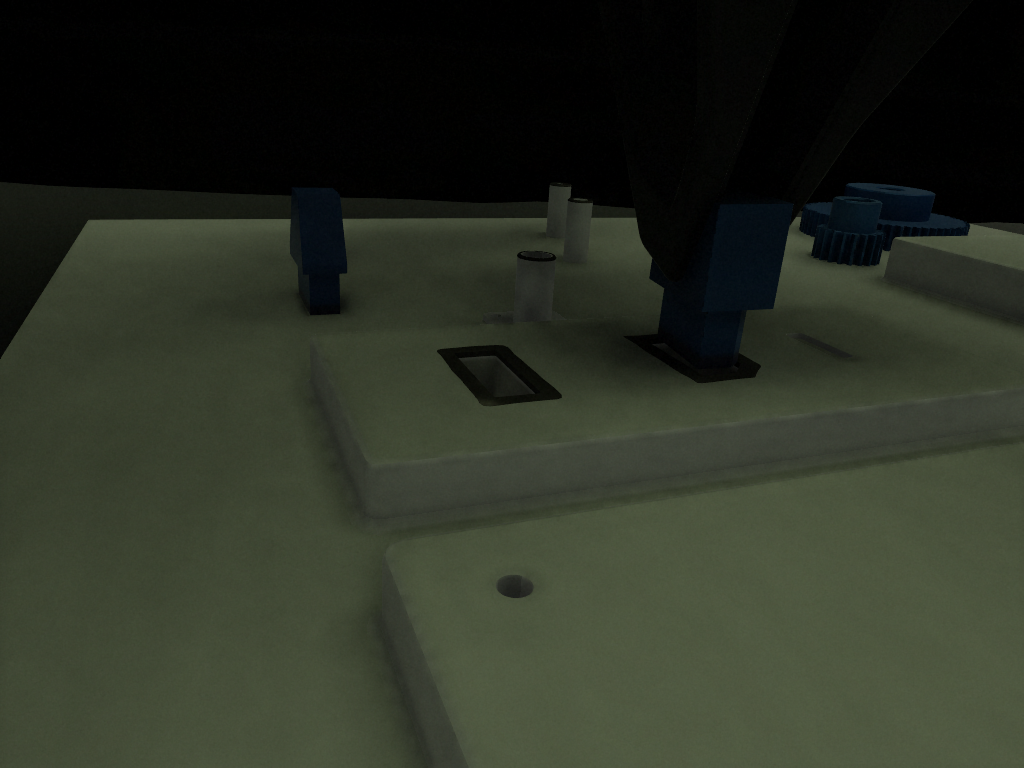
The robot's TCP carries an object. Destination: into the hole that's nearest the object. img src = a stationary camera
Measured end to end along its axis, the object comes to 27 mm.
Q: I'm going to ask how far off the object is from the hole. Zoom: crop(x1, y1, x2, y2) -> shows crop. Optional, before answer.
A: crop(560, 130, 840, 410)
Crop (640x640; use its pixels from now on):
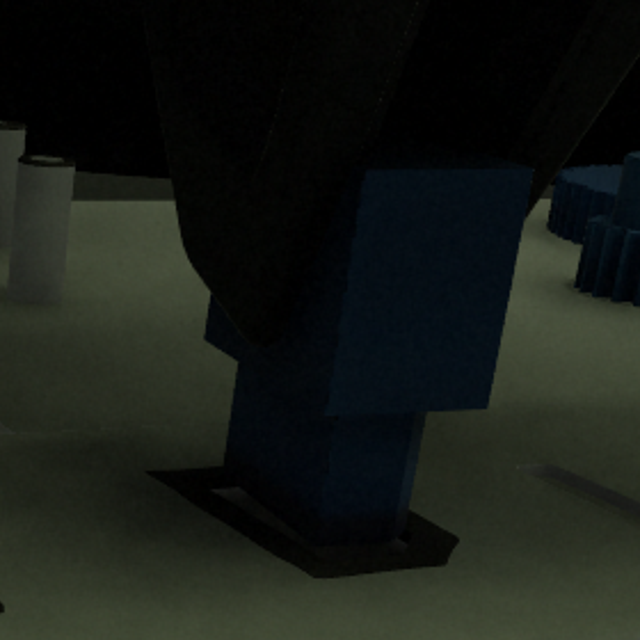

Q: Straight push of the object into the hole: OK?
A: Yes. It's lined up and straight, so push it straight in.

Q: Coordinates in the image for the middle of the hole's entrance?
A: (312,513)

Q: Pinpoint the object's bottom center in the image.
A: (315,506)

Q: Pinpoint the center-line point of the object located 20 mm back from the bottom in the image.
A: (354,242)

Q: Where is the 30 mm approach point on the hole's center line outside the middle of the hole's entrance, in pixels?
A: (377,104)

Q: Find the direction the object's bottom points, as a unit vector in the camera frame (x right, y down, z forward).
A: [-0.05, 0.93, 0.37]

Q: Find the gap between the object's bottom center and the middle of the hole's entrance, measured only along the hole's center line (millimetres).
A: 0.5 mm

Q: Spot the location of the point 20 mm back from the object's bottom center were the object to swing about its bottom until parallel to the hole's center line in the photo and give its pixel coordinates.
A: (356,241)

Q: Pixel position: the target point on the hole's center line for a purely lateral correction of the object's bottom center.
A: (313,507)
